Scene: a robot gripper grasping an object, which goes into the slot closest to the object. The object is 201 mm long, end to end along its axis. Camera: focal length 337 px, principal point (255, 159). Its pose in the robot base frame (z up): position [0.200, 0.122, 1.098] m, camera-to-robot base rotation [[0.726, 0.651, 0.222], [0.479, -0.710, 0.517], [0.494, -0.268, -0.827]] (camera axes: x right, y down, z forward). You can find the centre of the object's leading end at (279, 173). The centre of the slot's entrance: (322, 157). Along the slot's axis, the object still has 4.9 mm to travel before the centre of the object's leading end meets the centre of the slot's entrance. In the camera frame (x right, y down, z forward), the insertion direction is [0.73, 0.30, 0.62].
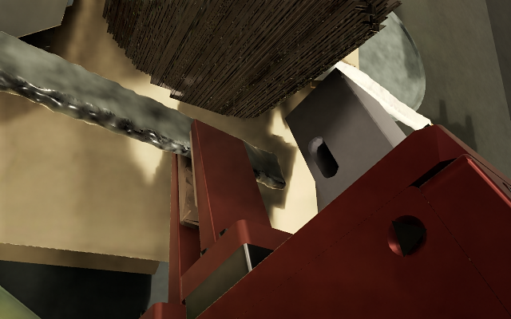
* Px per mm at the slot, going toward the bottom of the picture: 2.2
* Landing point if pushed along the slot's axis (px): (286, 175)
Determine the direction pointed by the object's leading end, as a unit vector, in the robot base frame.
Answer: [0.90, 0.42, -0.14]
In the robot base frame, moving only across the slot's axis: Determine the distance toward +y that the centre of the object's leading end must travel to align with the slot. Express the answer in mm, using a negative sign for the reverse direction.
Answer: +7
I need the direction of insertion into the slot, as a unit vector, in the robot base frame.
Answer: [0.86, 0.45, -0.23]
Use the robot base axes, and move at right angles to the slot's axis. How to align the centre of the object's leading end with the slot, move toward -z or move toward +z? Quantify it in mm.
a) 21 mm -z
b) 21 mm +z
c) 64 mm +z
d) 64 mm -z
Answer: b
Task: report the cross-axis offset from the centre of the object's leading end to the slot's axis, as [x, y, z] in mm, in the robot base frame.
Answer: [2.0, 6.9, 21.0]
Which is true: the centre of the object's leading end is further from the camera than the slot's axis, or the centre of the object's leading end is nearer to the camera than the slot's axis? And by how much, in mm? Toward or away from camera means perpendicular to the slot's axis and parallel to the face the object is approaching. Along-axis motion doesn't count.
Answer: 16 mm further
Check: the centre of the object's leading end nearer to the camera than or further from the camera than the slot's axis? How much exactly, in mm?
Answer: 16 mm further
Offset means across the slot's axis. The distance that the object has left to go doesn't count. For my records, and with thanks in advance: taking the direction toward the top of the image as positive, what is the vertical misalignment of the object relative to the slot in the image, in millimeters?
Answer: -15 mm
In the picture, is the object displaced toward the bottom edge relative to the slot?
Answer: Yes
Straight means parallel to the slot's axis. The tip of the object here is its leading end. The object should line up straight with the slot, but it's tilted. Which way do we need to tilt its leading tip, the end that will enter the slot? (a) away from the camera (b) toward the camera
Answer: a
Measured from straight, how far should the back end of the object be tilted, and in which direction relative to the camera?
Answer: 6°, toward the camera
